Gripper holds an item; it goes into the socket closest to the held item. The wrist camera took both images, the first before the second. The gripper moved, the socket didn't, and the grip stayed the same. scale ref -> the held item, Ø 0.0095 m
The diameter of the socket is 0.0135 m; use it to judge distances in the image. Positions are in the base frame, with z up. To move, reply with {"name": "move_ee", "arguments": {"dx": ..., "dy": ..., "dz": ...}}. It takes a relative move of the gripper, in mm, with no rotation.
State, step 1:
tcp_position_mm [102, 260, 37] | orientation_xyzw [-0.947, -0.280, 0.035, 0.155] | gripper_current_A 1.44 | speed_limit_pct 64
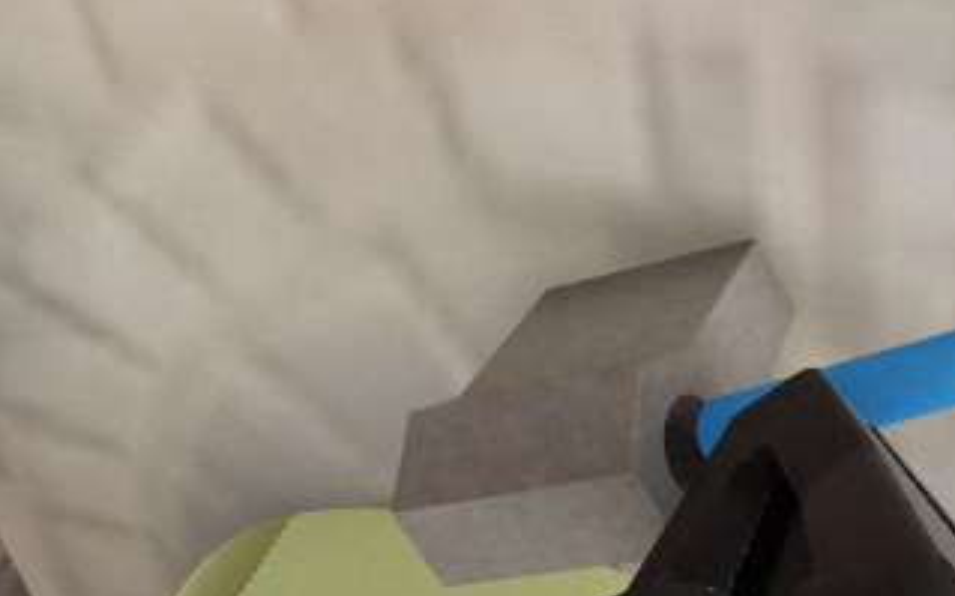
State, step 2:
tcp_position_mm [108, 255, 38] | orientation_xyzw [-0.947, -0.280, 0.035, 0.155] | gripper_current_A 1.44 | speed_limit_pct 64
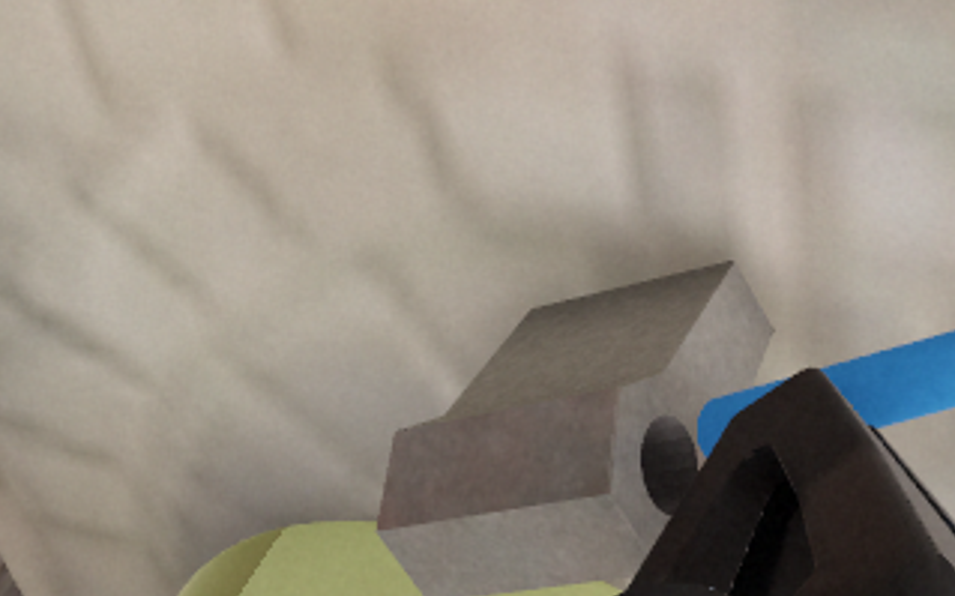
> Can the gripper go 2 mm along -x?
{"name": "move_ee", "arguments": {"dx": -2, "dy": 0, "dz": 0}}
